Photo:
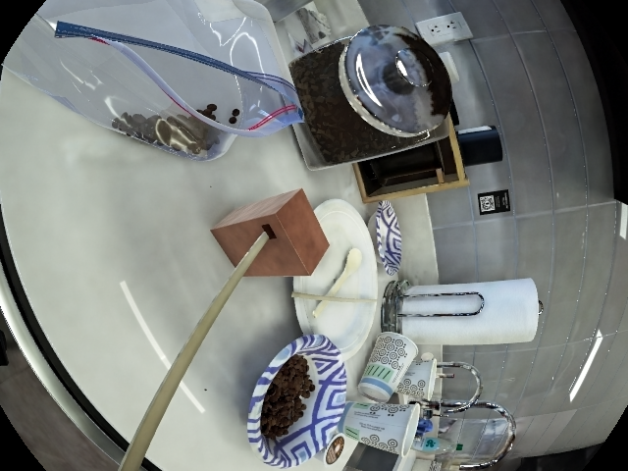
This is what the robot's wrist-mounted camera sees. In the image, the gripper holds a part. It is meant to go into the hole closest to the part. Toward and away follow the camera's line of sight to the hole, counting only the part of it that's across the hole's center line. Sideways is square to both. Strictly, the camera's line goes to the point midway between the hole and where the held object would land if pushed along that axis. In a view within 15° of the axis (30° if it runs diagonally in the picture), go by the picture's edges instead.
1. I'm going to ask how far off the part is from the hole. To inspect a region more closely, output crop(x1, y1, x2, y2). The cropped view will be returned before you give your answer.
crop(210, 200, 310, 300)
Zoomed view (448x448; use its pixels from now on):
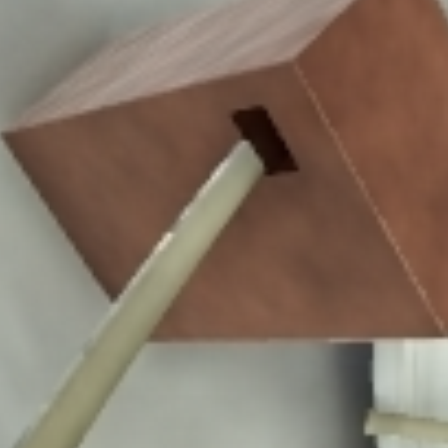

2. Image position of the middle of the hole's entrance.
(264, 141)

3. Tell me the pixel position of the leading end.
(251, 155)

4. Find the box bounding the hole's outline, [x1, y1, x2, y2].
[228, 105, 301, 176]

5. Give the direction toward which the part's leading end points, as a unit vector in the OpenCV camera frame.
[0.13, -0.46, 0.88]

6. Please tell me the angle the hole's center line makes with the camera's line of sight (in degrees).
51

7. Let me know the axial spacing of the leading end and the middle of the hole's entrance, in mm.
3.2

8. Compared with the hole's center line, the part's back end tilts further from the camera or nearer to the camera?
Nearer

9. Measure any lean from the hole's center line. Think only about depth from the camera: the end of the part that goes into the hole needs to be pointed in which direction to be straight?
Toward the camera

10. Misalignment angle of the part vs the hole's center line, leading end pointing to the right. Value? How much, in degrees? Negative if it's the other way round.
-6

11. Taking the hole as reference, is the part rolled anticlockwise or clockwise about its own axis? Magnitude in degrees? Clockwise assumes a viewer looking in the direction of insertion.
Can't tell exactly from this view: somewhere between 3° clockwise and 37° anticlockwise. A closer look or another angle would help.

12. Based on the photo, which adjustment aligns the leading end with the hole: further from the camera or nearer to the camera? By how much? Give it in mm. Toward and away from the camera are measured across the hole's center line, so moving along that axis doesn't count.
0.6 mm nearer
